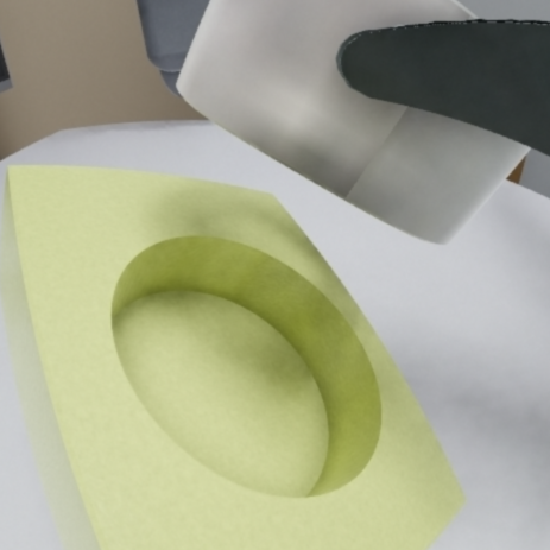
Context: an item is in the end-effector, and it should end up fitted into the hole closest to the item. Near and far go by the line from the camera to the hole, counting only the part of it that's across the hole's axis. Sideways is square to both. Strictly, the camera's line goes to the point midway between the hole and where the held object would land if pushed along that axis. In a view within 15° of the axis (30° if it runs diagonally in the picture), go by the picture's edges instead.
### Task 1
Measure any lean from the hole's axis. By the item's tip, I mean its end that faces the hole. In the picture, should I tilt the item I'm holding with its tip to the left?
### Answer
Yes
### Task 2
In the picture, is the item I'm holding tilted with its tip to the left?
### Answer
No
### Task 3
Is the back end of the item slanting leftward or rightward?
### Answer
It slants leftward.
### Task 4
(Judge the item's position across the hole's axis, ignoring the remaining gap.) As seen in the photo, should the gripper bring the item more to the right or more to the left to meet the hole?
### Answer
It should bring it more to the right.
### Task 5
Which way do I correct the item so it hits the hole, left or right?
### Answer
right
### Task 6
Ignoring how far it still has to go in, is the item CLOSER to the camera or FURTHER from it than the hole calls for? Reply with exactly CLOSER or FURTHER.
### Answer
FURTHER
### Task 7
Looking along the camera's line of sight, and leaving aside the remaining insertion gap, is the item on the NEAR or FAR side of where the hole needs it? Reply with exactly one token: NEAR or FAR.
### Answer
FAR
